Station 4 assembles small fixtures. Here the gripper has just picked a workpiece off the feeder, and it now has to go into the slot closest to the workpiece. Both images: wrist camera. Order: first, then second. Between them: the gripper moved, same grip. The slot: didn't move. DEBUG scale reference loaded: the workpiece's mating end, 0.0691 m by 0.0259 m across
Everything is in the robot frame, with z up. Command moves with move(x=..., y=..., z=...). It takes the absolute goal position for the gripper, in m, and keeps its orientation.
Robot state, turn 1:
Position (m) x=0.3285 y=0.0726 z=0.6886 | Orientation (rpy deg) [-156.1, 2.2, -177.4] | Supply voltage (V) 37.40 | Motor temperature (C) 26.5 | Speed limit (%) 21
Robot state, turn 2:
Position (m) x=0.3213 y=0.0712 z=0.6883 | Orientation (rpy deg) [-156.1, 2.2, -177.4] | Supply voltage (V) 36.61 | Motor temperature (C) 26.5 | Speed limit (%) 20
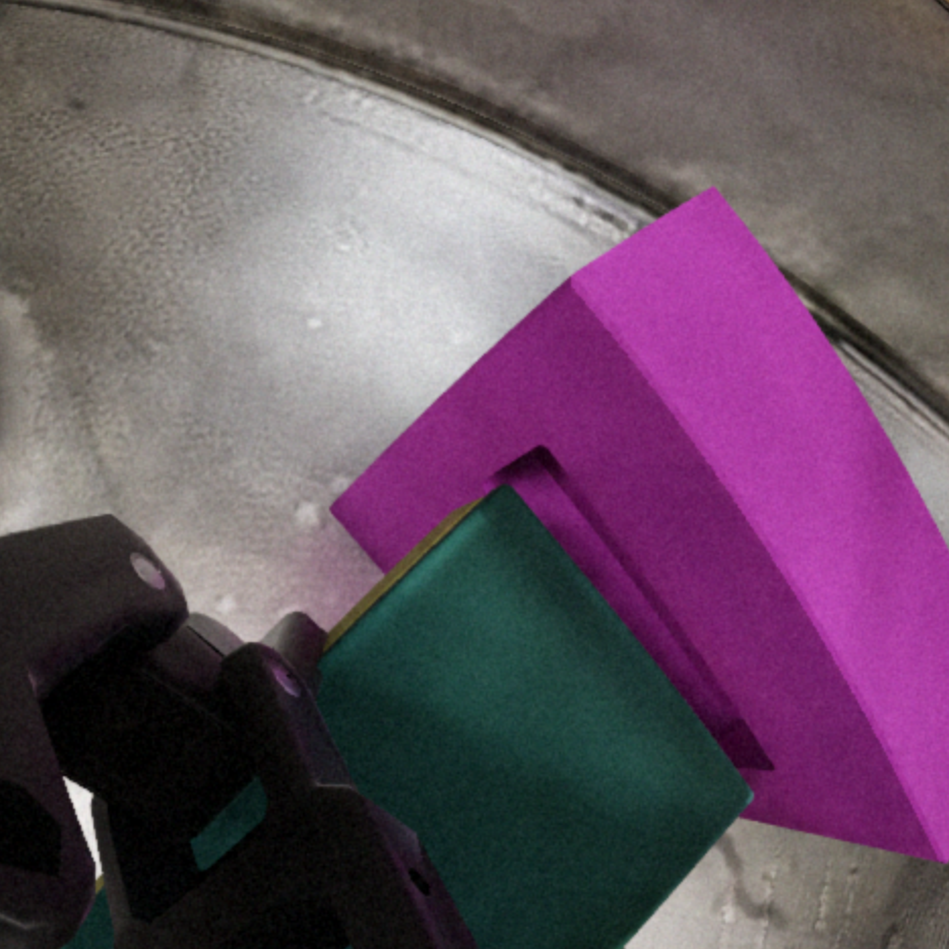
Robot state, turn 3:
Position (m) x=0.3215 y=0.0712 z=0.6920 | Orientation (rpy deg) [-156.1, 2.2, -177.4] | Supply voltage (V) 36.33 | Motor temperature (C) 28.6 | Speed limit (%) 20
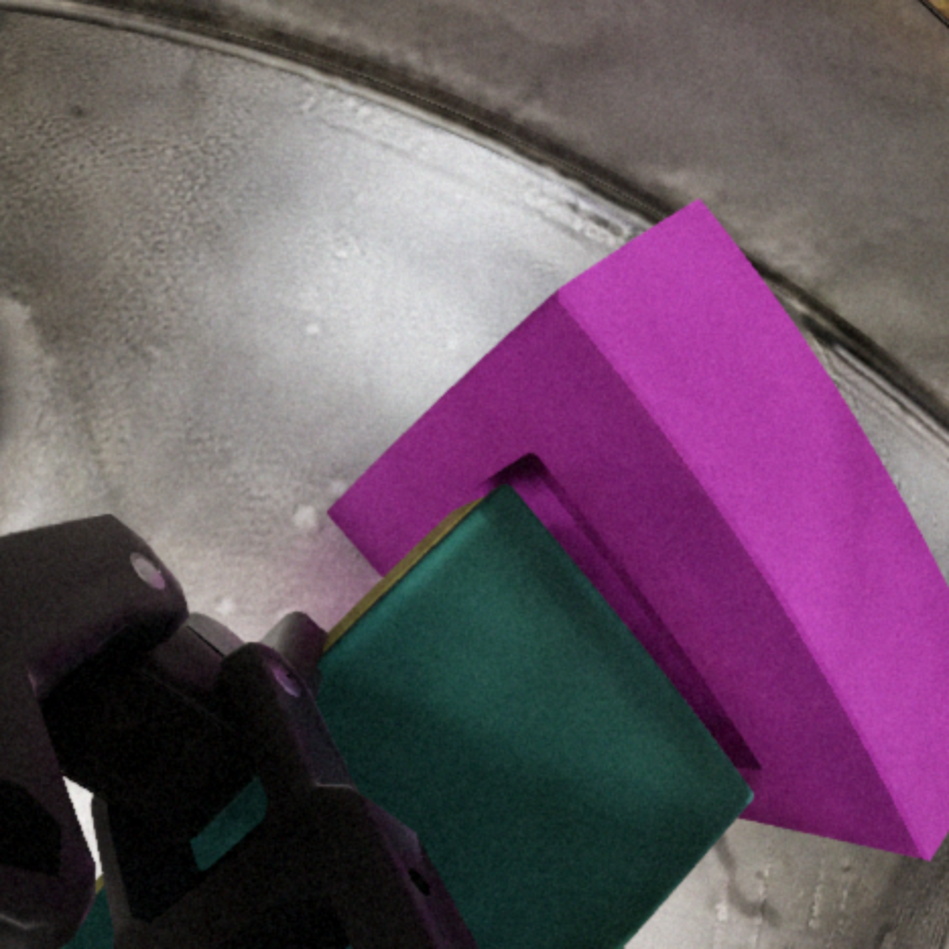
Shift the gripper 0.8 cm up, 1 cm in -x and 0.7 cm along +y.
move(x=0.3115, y=0.0782, z=0.7000)
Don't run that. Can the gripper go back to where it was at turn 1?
move(x=0.3285, y=0.0726, z=0.6886)
